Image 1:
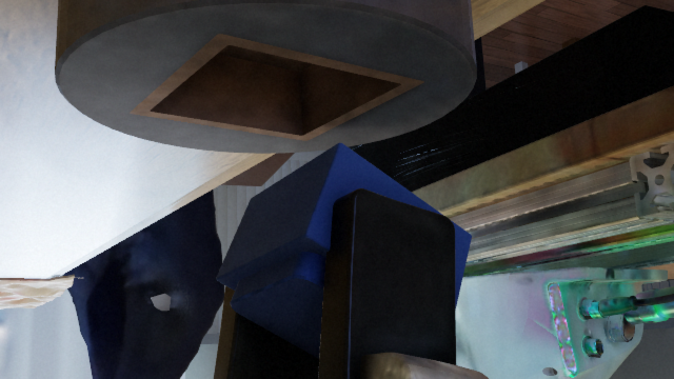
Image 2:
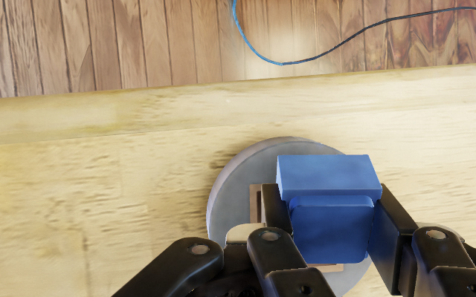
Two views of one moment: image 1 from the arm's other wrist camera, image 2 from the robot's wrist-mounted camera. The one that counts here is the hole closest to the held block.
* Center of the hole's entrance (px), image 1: [271, 98]
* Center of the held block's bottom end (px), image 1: [356, 215]
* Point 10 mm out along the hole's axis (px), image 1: [272, 151]
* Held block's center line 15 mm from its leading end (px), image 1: [334, 283]
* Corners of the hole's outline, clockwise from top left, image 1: [148, 111], [228, 44], [402, 84], [302, 135]
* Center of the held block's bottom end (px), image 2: [318, 189]
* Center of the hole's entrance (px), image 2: [297, 228]
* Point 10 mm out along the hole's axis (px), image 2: [303, 236]
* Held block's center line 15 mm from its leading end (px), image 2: [325, 217]
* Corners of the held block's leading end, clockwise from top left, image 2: [277, 154], [368, 154], [356, 221], [273, 222]
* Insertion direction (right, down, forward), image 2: [-0.12, -0.12, 0.99]
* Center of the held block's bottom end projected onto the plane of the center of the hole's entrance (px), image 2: [305, 180]
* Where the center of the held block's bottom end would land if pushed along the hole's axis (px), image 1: [352, 120]

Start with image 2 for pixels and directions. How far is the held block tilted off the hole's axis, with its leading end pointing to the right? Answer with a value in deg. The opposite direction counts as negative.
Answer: 5

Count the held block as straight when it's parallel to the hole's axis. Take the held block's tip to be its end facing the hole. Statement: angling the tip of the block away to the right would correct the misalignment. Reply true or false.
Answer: false

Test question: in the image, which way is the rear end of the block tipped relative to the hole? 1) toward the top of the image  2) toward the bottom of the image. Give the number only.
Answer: 2

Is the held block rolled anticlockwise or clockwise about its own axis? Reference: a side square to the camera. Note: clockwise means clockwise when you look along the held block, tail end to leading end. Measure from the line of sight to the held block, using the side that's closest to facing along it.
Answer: Clockwise

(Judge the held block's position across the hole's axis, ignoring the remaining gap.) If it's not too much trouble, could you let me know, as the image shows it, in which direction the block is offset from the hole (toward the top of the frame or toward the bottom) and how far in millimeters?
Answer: Toward the top of the frame, 20.2 mm

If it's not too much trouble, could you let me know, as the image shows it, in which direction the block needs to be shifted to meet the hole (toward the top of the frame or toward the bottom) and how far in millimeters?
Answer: Toward the bottom of the frame, 20.2 mm

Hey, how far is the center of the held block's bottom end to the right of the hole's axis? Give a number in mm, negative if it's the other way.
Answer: 3.0

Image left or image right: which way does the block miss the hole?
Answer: Image right

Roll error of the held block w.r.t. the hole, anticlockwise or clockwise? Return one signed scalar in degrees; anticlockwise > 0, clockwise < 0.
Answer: 0

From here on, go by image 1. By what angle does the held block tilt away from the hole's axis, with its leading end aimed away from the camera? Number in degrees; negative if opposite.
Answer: 21
